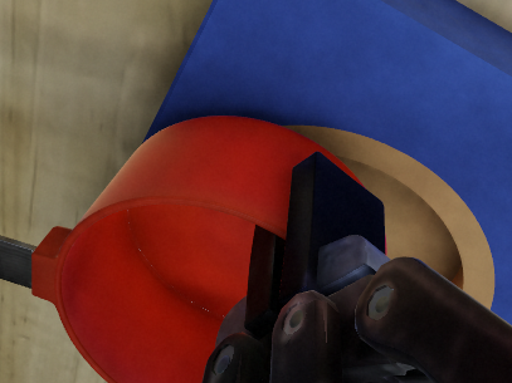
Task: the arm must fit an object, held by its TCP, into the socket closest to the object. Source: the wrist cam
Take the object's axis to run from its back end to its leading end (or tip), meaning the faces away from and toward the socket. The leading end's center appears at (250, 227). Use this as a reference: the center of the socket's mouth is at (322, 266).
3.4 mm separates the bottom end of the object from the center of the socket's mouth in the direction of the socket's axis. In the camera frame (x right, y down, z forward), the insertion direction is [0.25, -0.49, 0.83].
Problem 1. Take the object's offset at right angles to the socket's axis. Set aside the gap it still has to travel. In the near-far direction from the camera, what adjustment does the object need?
Move it farther from the camera.
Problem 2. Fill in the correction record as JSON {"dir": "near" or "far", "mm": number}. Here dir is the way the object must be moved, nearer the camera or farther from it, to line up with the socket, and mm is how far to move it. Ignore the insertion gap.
{"dir": "far", "mm": 6.8}
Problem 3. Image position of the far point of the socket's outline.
(286, 350)
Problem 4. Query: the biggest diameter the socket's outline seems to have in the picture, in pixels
279 px
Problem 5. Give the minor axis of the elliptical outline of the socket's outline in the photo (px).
201 px
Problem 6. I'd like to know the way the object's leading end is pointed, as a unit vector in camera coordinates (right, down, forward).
[0.24, -0.49, 0.84]
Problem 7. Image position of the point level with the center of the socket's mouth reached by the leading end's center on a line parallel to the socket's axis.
(254, 219)
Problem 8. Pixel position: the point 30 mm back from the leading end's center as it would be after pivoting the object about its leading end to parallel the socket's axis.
(211, 314)
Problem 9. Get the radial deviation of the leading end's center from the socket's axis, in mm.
21.9 mm
